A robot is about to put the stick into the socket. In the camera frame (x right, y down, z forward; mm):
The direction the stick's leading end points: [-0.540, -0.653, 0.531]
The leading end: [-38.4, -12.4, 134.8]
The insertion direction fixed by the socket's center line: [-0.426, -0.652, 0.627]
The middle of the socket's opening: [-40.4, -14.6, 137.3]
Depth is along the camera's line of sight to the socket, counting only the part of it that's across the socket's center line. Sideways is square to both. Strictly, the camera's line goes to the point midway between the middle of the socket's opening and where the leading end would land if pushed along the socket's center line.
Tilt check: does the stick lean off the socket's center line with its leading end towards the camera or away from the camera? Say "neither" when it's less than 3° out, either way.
towards

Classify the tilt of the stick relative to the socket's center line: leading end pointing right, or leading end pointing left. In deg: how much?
left, 7°

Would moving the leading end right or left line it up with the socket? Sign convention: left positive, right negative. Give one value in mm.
0

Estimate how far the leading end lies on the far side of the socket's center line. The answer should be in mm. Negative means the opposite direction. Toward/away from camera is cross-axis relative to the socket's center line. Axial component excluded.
0
